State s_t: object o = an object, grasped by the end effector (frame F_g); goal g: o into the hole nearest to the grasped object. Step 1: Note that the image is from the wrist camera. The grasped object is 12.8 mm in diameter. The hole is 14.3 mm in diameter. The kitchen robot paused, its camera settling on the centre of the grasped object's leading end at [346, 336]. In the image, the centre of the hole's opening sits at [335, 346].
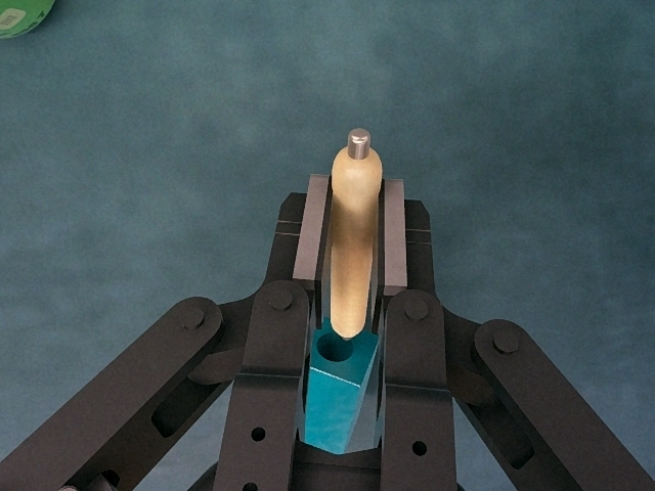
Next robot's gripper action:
Tilt the object's rear end 4° right and 14° away from the camera, pivoting on its leading end. Shift the object 3.6 mm left and 4.6 mm toward the camera. Then guide it straight in.

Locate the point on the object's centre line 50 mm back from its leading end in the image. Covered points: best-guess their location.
[351, 258]

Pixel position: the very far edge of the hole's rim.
[338, 333]

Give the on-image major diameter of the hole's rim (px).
38 px

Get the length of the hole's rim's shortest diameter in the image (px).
28 px

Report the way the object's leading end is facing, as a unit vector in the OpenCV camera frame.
[0.00, 0.63, 0.78]

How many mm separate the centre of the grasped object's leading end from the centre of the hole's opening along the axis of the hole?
1.9 mm

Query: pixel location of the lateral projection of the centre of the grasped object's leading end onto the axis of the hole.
[335, 343]

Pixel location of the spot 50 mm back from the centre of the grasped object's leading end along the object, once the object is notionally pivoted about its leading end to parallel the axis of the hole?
[368, 233]

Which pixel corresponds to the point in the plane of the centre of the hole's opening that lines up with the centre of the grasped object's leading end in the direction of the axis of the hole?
[346, 340]
